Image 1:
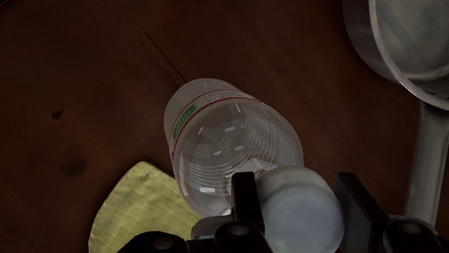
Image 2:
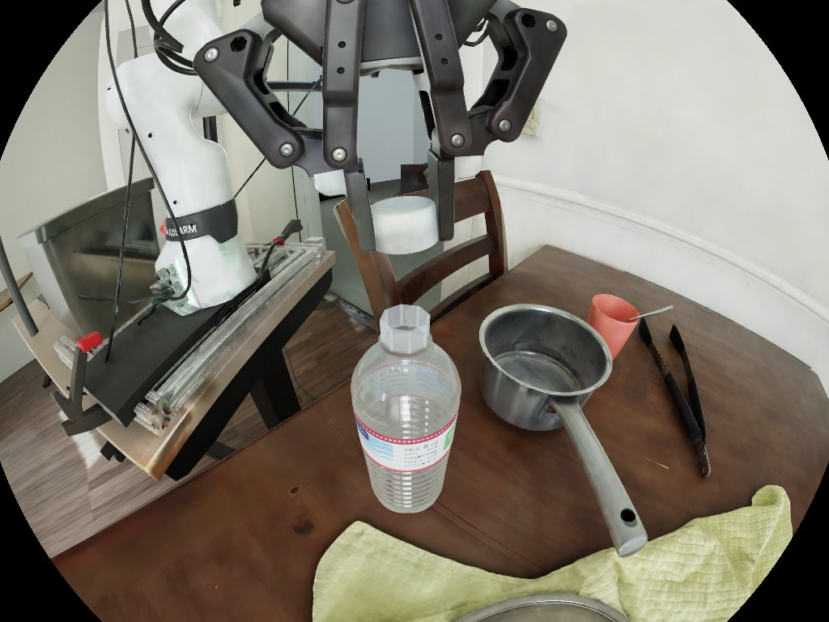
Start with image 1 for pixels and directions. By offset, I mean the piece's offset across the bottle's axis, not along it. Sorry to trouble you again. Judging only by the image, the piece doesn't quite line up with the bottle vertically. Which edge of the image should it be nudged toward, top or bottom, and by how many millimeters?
Bottom, 7.0 mm

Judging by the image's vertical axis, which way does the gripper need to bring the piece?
Down

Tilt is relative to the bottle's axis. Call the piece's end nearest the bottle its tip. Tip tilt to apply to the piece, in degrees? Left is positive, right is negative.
+6°

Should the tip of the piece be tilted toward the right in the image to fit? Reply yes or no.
no

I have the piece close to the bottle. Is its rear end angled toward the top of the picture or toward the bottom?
Bottom

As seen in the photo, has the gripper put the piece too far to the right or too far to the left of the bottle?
It has put it too far to the right.

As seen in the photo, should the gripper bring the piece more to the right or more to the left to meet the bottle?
It should bring it more to the left.

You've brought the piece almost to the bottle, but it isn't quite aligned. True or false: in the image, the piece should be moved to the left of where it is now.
True
